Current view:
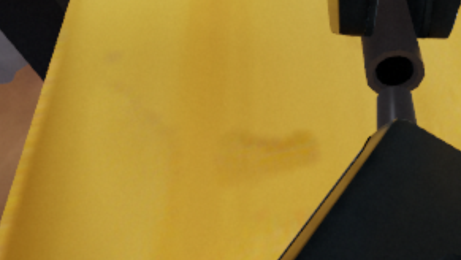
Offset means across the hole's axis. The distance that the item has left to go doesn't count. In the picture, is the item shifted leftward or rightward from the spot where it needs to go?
It's shifted leftward.

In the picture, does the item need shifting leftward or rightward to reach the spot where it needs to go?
It needs shifting rightward.

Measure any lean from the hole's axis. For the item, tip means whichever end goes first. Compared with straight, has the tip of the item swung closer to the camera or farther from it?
closer

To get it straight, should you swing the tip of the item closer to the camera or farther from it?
farther

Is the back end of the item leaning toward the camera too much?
No

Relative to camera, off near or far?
Near

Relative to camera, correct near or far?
Far

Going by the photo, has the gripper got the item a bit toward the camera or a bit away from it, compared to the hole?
A bit toward the camera, 2.9 mm.
